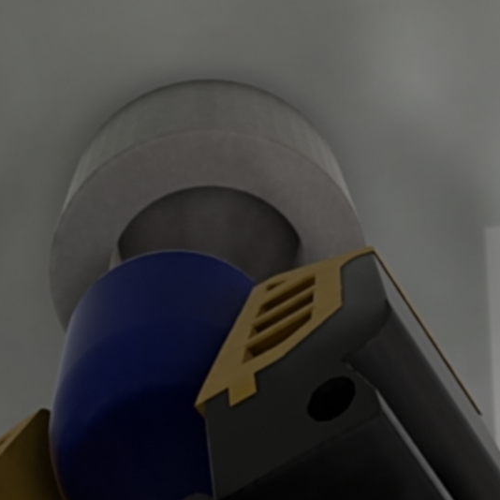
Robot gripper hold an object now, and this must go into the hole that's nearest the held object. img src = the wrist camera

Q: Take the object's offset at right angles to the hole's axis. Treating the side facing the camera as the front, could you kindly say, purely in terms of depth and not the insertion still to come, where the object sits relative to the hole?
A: Behind it
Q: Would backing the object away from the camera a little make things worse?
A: Yes
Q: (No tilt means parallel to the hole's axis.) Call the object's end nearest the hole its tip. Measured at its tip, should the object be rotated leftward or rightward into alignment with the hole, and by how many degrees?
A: Rightward, 2°
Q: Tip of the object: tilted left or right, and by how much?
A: Left by 2°
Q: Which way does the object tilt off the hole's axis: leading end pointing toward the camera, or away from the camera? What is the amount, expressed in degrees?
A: 0 degrees
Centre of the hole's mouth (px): (209, 277)
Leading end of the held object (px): (174, 341)
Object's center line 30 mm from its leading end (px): (173, 441)
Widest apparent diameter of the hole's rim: 200 px
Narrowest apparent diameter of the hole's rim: 178 px
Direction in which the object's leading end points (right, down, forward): [-0.05, -0.25, 0.97]
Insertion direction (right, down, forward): [-0.02, -0.26, 0.97]
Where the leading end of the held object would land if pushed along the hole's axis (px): (176, 298)
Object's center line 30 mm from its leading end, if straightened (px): (169, 442)
